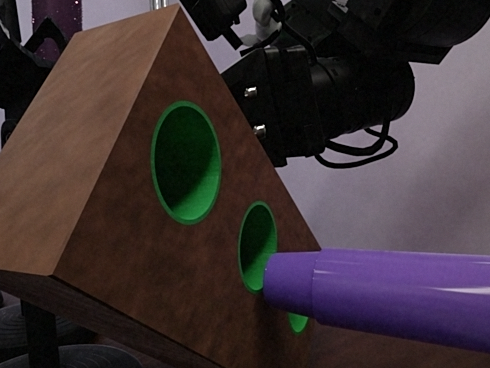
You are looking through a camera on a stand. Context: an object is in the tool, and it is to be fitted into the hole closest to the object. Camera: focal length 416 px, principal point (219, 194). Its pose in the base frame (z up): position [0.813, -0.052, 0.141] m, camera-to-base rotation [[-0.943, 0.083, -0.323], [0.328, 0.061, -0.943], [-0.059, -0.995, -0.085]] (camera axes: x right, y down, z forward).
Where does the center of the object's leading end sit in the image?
(273, 280)

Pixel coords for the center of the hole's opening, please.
(259, 246)

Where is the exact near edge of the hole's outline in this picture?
(240, 243)

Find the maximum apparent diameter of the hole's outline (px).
85 px

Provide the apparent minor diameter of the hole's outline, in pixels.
35 px

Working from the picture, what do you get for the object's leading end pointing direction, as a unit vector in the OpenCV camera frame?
[-0.85, 0.01, 0.52]

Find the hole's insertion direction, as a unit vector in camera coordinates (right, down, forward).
[-0.86, 0.01, 0.50]

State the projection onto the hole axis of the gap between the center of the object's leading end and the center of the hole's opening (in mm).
5 mm

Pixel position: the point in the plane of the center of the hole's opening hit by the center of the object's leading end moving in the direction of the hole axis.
(262, 279)

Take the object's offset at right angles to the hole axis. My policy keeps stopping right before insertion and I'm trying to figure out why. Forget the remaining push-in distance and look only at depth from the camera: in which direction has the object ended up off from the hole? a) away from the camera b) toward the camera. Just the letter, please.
a

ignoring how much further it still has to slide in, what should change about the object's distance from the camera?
make it closer

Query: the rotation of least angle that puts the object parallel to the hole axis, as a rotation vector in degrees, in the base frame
[0, 0, 1]

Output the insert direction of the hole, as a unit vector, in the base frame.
[0.65, -0.76, 0.00]

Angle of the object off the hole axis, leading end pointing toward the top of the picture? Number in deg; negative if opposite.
0
